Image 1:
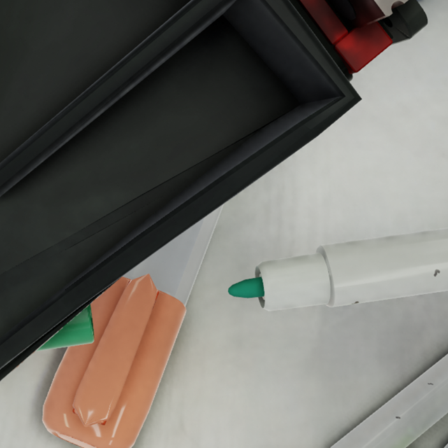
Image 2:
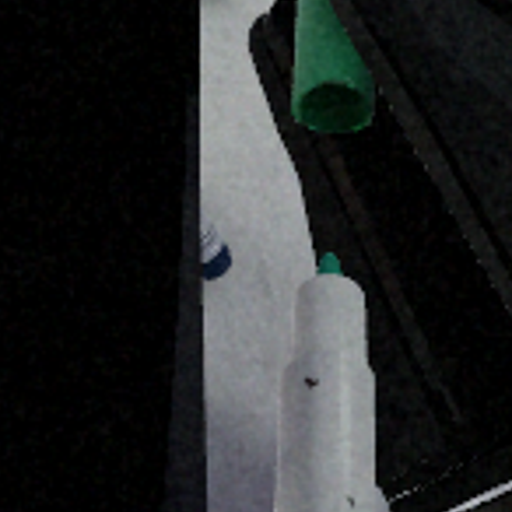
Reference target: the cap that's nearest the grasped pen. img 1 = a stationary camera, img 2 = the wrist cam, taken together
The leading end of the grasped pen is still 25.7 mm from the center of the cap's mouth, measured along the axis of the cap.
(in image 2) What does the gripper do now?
It's lined up and straight, so push it straight in.
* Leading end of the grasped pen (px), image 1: (227, 291)
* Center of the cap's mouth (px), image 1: (90, 311)
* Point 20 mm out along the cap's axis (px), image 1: (198, 296)
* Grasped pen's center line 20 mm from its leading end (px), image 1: (332, 276)
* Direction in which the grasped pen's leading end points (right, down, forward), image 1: [-0.99, 0.13, -0.08]
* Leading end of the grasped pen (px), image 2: (329, 253)
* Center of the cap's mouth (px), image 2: (333, 108)
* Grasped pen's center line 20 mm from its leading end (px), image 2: (328, 384)
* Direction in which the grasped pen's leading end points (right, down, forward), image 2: [0.00, -0.87, 0.49]
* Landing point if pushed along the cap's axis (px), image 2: (333, 109)
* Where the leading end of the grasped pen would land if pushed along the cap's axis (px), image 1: (90, 311)
